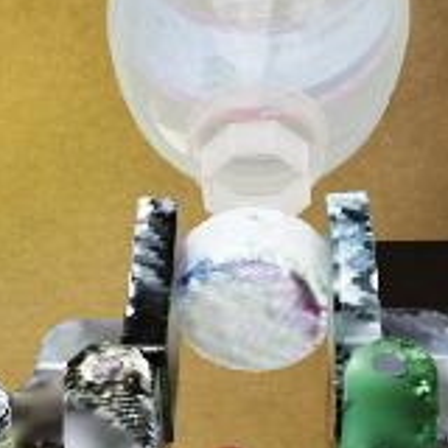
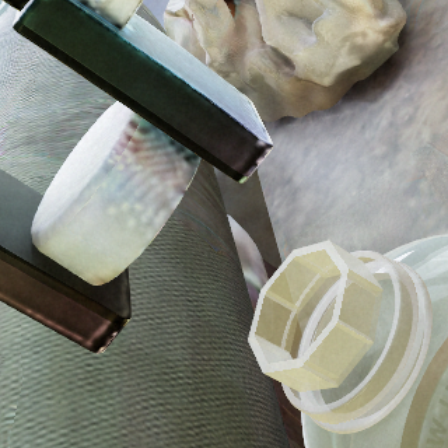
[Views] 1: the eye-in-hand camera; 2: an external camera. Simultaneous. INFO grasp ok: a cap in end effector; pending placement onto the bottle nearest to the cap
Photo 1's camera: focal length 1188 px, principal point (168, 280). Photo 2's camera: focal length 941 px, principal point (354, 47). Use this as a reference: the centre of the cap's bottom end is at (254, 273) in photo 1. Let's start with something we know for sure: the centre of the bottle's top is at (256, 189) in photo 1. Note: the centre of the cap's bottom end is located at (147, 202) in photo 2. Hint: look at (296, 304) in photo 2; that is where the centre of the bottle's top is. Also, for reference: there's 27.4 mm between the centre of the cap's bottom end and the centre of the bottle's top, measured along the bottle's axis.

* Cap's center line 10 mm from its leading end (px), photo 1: (253, 311)
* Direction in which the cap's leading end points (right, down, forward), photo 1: [0.07, -0.60, 0.79]
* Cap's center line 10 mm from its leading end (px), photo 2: (89, 163)
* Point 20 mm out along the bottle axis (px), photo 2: (195, 247)
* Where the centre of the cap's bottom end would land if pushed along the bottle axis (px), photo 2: (285, 282)
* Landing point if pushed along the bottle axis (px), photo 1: (255, 165)
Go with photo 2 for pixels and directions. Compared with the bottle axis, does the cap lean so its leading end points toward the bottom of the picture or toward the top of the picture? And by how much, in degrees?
Down, 3.0°
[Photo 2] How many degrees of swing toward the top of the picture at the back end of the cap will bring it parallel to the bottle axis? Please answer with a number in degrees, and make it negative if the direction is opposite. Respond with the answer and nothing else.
-3.0
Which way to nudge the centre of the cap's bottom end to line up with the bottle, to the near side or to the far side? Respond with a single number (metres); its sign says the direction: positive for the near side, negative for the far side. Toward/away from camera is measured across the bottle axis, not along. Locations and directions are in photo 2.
0.0057
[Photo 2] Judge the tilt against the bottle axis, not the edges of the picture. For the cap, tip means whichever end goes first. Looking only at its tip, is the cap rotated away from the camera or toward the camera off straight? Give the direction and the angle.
Toward the camera, 9.1°
